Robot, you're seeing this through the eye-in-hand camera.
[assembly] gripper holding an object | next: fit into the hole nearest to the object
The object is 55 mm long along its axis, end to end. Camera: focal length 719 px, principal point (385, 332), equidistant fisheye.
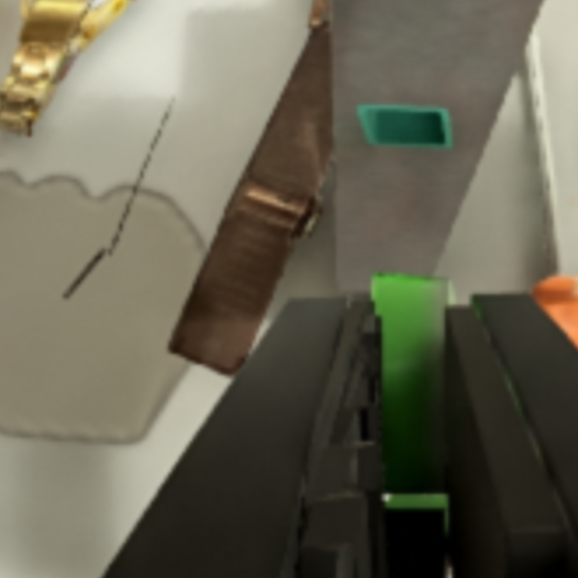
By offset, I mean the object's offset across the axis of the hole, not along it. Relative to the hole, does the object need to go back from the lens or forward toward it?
Back from the lens, 7 mm.
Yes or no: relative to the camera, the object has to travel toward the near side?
No
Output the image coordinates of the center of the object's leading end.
(415, 278)
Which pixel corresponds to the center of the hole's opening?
(407, 127)
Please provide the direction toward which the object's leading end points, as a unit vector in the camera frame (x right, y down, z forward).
[0.01, -0.98, 0.22]
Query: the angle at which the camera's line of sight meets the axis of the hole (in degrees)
61°
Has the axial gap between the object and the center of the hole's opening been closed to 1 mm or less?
No
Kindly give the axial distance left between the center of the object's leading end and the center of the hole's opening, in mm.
24 mm
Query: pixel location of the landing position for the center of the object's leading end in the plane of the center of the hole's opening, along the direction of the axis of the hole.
(413, 102)
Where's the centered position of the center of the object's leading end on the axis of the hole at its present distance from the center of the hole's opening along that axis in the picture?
(408, 294)
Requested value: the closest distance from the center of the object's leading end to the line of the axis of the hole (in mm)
7 mm
